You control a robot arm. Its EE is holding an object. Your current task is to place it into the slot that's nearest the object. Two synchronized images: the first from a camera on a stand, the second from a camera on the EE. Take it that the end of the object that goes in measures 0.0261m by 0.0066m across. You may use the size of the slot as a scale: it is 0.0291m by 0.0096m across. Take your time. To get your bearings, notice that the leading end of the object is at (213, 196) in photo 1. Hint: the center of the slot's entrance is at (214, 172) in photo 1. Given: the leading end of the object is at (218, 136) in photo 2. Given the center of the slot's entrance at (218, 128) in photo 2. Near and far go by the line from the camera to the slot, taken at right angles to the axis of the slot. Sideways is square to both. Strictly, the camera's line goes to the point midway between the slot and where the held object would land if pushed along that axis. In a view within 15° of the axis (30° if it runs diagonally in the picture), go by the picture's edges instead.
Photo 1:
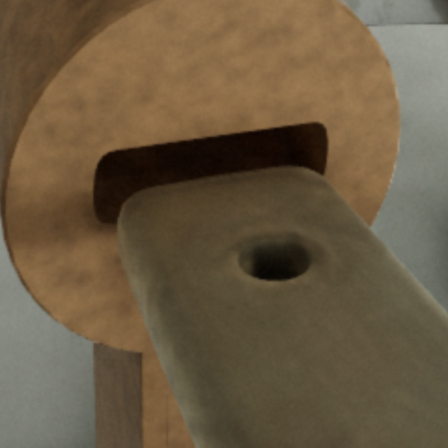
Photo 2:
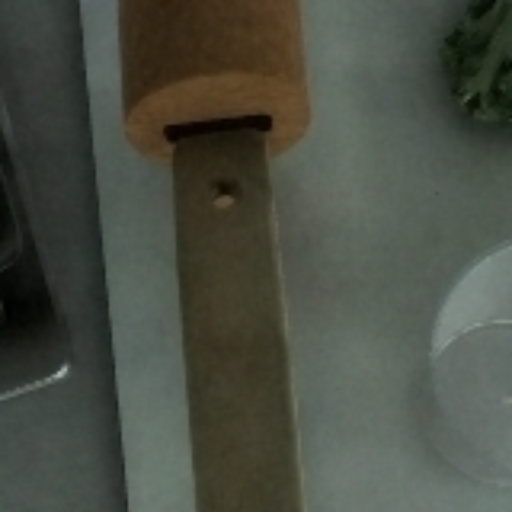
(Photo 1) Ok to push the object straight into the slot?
Not yet. Swing the object's back end 5° left and 8° away from the camera, pivoting on its leading end. Shift the object 1.3 mm right and 2.4 mm toward the camera. Then push it straight in.

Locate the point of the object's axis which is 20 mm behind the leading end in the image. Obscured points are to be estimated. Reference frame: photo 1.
(273, 289)

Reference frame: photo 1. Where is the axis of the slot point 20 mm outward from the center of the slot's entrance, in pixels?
(270, 289)

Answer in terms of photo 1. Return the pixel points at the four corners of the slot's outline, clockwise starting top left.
(94, 153), (330, 119), (324, 189), (91, 227)

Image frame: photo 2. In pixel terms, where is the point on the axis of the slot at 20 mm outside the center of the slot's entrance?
(223, 199)

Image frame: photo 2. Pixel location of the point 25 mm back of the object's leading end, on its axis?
(225, 217)

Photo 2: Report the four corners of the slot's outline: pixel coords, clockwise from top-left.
(160, 125), (272, 112), (273, 131), (166, 143)

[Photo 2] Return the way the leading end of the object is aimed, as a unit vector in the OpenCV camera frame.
[-0.07, -0.95, 0.32]

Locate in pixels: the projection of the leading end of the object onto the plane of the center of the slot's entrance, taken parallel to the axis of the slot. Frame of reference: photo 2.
(218, 133)

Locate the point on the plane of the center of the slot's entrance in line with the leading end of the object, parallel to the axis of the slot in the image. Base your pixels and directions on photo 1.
(212, 192)
